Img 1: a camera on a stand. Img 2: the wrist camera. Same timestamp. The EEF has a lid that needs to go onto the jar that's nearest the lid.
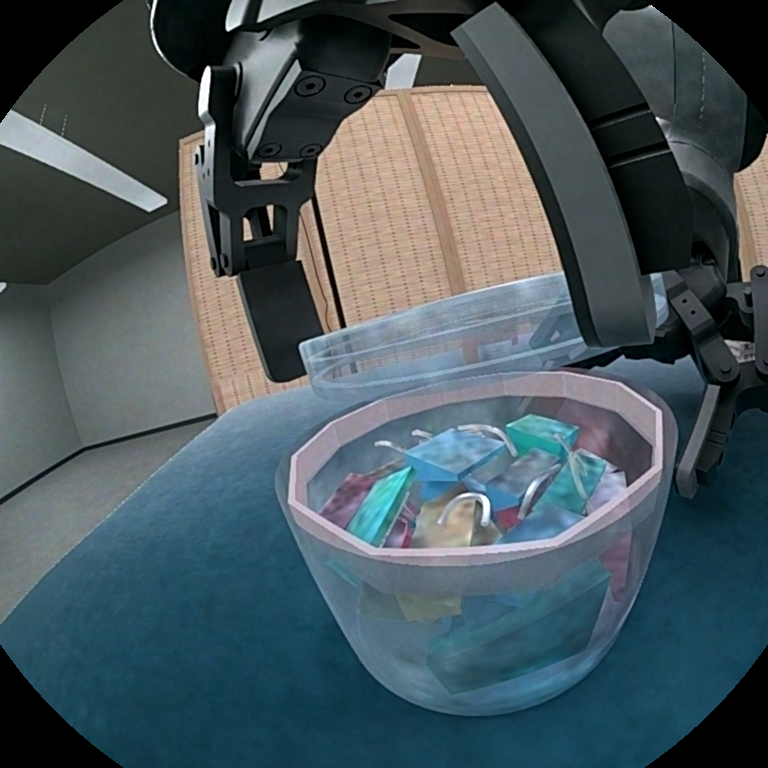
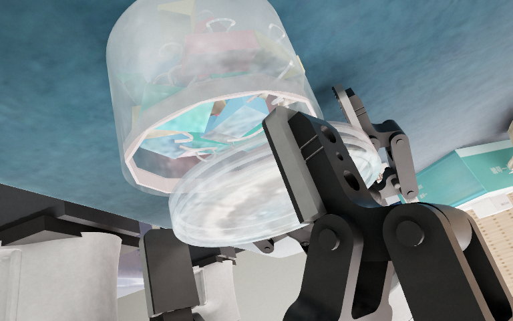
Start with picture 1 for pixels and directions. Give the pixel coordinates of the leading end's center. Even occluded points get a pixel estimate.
(487, 334)
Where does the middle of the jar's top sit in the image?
(471, 421)
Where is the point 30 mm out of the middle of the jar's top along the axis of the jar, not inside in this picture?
(450, 299)
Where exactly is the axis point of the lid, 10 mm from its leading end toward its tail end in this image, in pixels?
(478, 300)
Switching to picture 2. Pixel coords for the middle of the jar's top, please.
(228, 153)
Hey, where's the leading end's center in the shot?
(272, 185)
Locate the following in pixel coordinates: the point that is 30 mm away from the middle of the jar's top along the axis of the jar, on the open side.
(245, 211)
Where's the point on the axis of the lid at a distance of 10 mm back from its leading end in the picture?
(278, 203)
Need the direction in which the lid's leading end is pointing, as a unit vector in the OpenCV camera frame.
[-0.29, -0.84, 0.46]
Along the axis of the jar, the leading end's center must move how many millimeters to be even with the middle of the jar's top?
18.6 mm
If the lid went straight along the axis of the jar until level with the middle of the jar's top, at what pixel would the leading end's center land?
(261, 152)
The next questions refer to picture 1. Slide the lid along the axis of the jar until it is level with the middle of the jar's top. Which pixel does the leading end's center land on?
(496, 395)
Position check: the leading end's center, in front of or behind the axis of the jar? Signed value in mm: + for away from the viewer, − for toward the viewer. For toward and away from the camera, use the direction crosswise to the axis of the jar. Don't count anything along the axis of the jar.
18.2
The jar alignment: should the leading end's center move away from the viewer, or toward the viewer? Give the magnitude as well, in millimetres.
Toward, 18.2 mm
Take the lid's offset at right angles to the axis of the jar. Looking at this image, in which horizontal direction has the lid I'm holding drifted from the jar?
To the right.
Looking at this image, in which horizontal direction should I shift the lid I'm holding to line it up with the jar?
To the left.
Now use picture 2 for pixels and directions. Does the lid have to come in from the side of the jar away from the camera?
Yes
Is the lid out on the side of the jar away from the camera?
Yes
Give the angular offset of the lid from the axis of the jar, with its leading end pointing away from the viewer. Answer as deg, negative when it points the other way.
4.2
